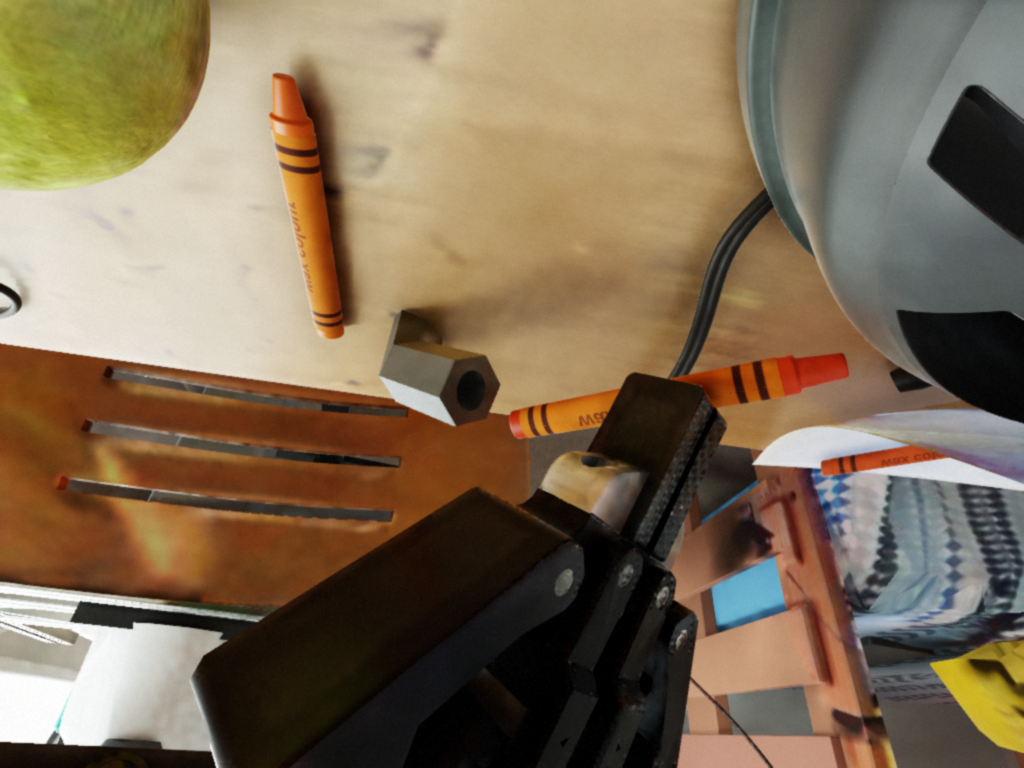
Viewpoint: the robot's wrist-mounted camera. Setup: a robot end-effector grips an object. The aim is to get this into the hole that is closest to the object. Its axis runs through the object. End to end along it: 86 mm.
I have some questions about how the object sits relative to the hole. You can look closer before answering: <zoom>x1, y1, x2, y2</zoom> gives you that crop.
<zoom>400, 300, 640, 540</zoom>
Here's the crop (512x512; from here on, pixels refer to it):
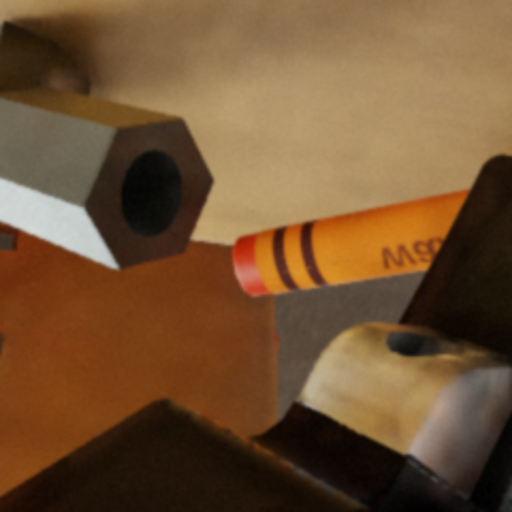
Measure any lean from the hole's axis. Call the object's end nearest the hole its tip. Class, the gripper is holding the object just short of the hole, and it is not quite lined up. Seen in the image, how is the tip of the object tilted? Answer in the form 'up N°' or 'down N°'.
down 24°
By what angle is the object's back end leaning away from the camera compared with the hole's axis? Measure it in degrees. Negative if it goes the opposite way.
6
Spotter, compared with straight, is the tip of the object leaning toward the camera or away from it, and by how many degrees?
Toward the camera, 6°
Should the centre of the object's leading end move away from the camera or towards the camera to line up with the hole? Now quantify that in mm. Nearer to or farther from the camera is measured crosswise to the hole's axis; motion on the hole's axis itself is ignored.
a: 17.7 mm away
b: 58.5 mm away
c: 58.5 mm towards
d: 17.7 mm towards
d
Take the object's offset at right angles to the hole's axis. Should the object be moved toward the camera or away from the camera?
toward the camera
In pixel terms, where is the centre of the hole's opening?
(152, 193)
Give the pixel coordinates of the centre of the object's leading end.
(244, 266)
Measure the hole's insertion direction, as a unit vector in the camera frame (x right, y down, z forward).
[-0.66, -0.18, 0.73]
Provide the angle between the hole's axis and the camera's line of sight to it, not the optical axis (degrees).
39 degrees
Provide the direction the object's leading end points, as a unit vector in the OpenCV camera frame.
[-0.80, 0.19, 0.57]
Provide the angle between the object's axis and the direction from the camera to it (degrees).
55 degrees
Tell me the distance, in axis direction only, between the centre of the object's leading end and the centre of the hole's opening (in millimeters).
3.3 mm
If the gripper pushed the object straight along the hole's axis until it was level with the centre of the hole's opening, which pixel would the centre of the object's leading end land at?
(229, 261)
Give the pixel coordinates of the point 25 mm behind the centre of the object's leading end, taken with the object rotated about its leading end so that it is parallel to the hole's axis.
(376, 314)
